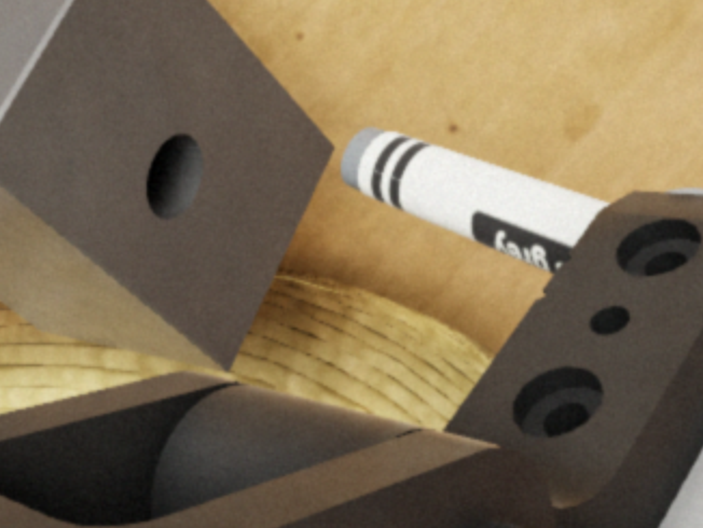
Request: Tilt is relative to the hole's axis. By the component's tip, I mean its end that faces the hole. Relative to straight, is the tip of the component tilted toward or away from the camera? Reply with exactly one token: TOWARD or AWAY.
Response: AWAY

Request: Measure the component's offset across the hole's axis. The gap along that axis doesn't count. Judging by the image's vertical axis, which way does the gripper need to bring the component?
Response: Down

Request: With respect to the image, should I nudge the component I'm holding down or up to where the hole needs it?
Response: down

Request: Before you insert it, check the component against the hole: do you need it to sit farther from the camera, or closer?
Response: Closer

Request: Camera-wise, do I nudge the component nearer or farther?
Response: nearer

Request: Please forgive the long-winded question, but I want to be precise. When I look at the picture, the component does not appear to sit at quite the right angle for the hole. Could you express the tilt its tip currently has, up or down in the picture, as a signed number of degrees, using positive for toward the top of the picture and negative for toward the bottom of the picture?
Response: +10°

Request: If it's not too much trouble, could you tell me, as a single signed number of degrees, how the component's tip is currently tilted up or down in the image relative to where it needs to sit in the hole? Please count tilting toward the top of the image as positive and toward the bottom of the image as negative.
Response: +10°

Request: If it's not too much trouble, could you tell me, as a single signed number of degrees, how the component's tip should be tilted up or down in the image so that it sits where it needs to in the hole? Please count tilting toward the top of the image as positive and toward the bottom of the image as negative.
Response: -10°
